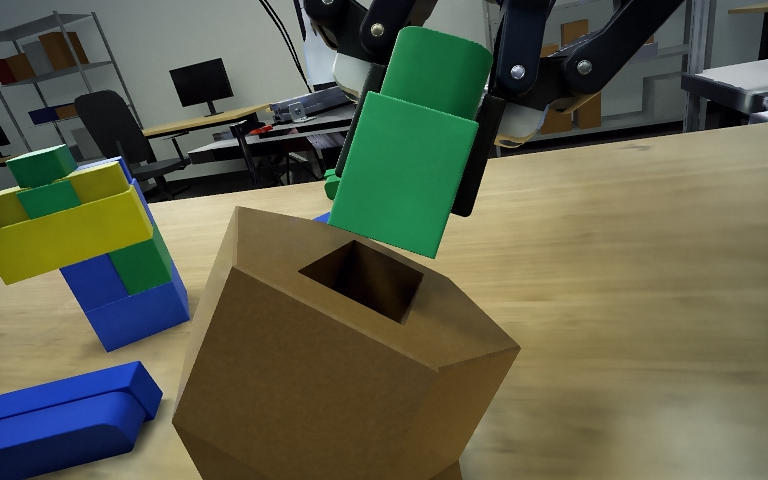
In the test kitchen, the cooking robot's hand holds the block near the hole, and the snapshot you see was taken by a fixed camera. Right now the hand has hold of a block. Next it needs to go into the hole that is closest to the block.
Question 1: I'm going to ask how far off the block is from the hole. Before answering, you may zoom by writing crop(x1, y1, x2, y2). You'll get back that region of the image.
crop(210, 0, 640, 430)
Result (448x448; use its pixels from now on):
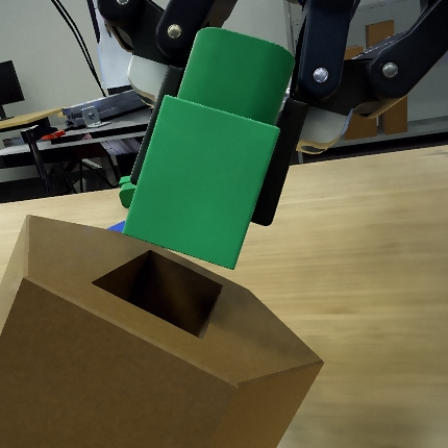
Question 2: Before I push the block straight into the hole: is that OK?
Not yet. Swing the block's rear end 7 deg to the right and 7 deg toward the viewer, pivoting on its leading end. Shift the block 5 mm toward the viewer. Then push it straight in.
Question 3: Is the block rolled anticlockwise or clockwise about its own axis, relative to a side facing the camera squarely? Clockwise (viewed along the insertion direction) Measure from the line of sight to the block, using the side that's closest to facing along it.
Clockwise
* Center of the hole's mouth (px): (170, 284)
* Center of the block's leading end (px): (188, 247)
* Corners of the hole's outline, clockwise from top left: (90, 282), (150, 249), (223, 285), (202, 339)
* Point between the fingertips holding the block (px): (203, 204)
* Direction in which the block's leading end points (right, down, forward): [-0.30, 0.95, 0.07]
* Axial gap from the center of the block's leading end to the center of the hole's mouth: 13 mm
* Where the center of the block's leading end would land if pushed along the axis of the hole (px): (173, 281)
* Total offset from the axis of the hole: 5 mm
